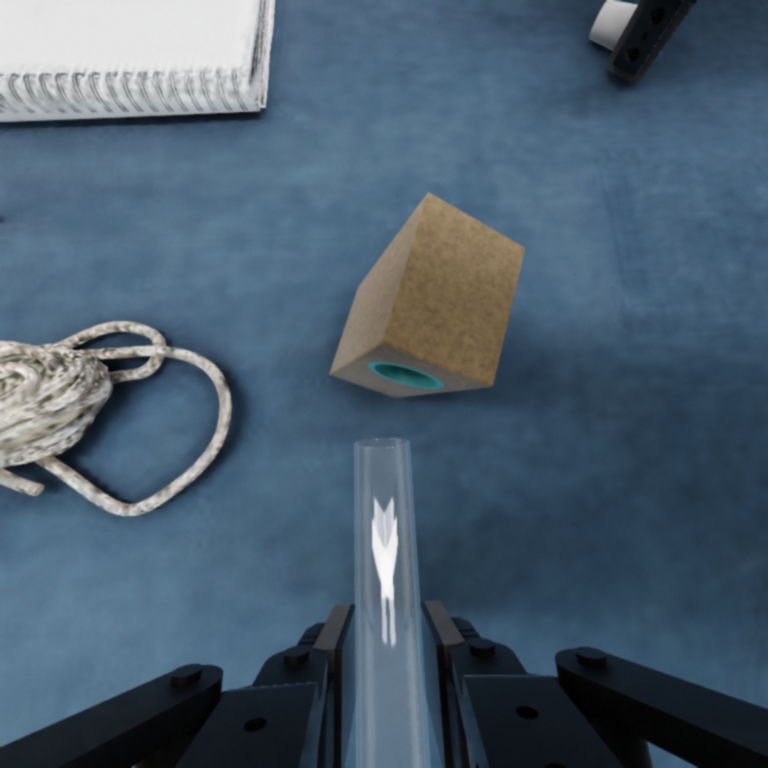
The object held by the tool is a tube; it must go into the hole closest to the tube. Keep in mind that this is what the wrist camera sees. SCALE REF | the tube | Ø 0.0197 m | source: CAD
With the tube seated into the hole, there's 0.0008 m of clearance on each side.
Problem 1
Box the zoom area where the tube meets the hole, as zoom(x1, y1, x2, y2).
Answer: zoom(180, 300, 610, 730)
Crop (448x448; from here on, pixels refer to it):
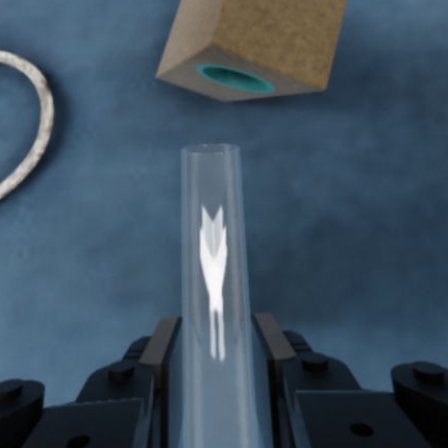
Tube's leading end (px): (210, 148)
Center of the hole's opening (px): (234, 79)
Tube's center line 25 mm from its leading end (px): (213, 228)
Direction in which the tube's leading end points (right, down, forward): [-0.04, -0.94, 0.34]
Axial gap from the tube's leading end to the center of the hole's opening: 22.4 mm
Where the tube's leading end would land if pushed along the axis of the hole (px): (228, 86)
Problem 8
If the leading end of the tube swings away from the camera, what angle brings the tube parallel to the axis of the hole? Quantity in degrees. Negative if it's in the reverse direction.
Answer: -10
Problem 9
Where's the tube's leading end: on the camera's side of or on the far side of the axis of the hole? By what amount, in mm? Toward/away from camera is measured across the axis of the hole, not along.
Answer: 13.4 mm to the far side
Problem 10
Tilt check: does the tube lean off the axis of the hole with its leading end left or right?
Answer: Left
